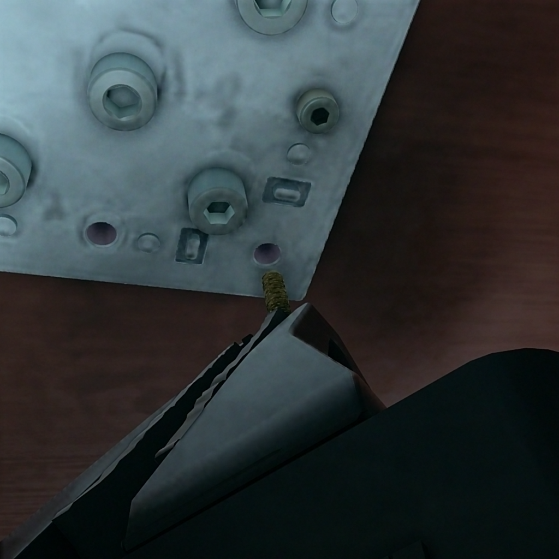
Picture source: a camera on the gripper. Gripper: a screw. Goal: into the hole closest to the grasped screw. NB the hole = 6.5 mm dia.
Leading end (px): (271, 276)
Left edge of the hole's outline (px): (254, 257)
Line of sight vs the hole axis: 39.1°
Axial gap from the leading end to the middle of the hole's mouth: 13 mm
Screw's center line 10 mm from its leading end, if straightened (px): (278, 306)
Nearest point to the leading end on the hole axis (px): (275, 288)
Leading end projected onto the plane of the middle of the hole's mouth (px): (264, 242)
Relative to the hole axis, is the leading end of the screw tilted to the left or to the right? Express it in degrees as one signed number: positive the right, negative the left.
0.4
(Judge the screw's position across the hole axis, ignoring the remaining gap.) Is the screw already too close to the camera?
Yes
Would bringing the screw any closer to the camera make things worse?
Yes
